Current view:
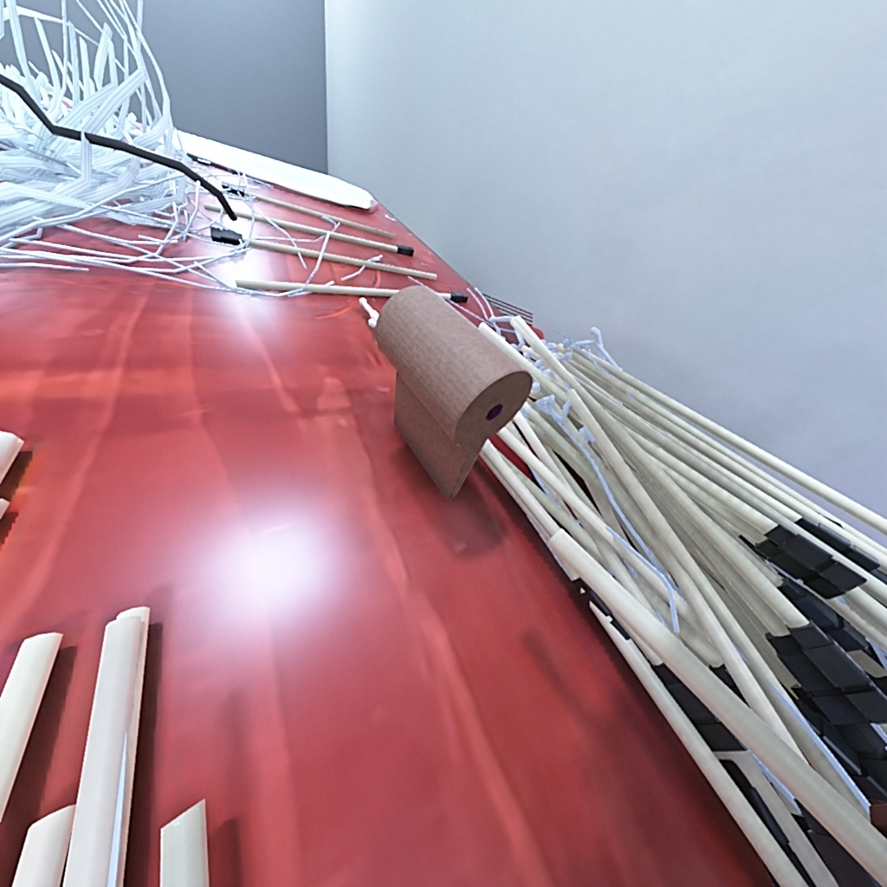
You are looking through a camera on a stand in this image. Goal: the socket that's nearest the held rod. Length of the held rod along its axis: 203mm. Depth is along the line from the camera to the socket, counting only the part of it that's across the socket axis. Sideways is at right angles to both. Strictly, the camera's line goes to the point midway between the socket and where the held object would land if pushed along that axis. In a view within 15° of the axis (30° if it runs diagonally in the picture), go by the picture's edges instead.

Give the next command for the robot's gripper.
Tilt the held rod's back end 5° left and 4° away from the camera, pivoting on its leading end. Shift the held rod 10 mm right. Then guide it straight in.
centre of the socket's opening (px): (494, 412)
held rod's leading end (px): (554, 535)
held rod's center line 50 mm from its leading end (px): (827, 805)
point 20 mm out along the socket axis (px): (542, 462)
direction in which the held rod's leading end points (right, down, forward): [-0.59, -0.62, 0.52]
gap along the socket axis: 35 mm
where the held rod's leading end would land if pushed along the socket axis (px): (468, 435)
